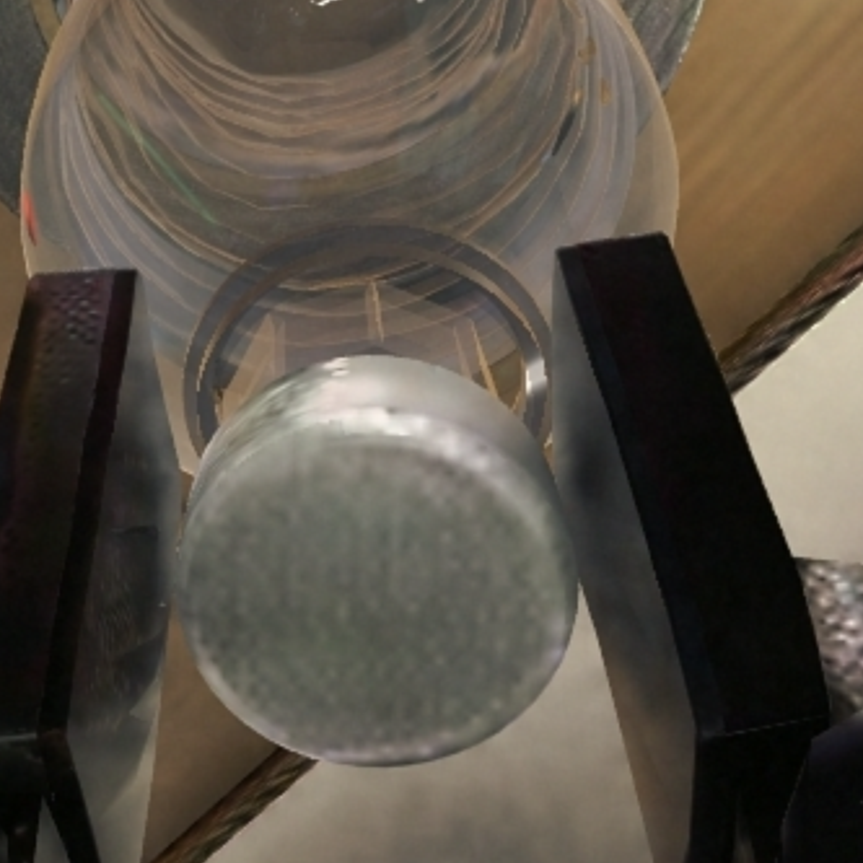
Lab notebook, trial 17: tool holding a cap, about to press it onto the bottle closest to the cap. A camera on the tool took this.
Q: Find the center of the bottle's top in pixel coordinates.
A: (365, 456)
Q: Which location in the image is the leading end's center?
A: (373, 530)
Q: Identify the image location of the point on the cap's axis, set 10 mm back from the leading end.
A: (379, 606)
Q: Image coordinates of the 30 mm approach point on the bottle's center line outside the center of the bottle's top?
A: (390, 735)
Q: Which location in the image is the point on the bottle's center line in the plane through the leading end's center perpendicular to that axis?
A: (372, 527)
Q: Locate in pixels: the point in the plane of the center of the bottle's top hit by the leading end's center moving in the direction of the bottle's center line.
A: (367, 459)
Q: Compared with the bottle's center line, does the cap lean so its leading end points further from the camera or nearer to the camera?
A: further
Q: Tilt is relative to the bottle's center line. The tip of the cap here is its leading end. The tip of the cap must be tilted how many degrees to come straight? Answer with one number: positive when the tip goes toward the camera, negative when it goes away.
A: +6°
